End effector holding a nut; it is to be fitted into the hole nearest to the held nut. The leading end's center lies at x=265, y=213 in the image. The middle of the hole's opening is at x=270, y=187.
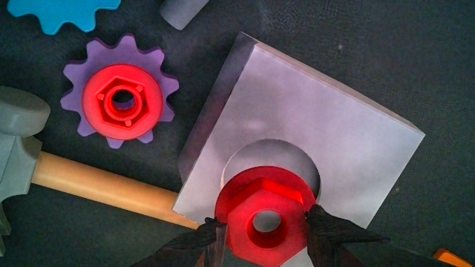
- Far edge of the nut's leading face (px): x=259, y=260
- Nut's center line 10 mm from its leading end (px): x=267, y=226
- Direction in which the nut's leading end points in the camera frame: [0.02, -0.22, 0.98]
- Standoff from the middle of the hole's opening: 26.1 mm
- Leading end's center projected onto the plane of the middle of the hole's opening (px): x=269, y=188

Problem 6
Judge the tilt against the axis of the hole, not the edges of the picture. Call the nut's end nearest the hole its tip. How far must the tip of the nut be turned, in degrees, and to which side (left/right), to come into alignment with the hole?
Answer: 5.6 degrees, right

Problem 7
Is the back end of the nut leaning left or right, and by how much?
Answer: Right, 5.6°
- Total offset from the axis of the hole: 0.6 mm
